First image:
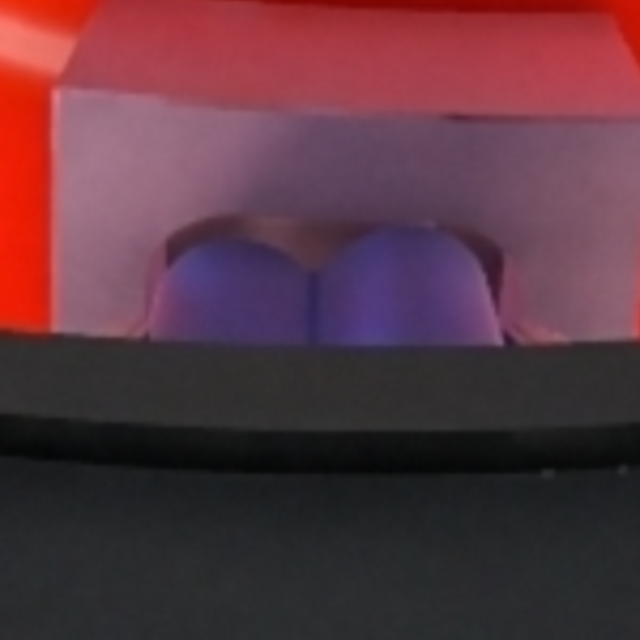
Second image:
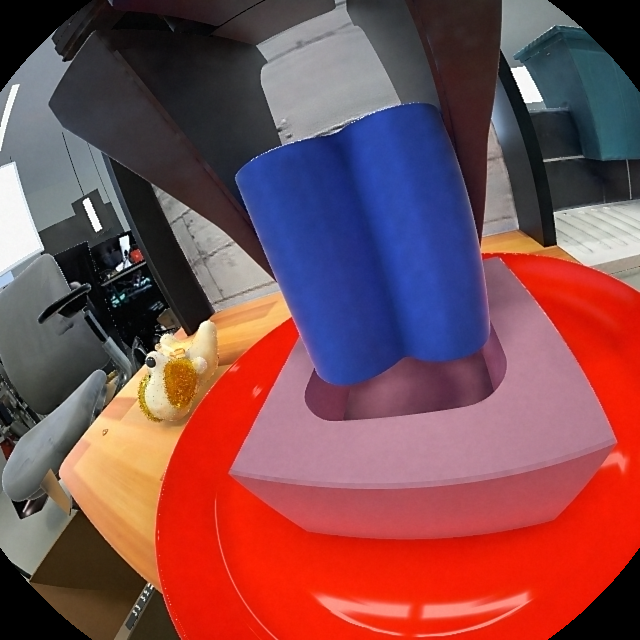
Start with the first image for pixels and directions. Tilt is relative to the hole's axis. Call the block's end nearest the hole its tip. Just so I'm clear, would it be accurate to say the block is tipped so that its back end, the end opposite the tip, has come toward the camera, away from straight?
Yes
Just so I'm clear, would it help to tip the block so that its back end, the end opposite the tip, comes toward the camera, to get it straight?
No
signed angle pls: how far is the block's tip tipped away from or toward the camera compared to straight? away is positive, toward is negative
+6°
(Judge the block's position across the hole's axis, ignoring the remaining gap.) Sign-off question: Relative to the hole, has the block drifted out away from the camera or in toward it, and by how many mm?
In toward the camera, 2.1 mm
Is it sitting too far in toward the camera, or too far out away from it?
Too far in toward the camera
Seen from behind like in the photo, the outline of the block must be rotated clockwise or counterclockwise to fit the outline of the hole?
clockwise
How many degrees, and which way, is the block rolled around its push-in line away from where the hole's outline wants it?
8° counterclockwise.
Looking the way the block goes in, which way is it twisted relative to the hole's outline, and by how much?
Counterclockwise, 8°
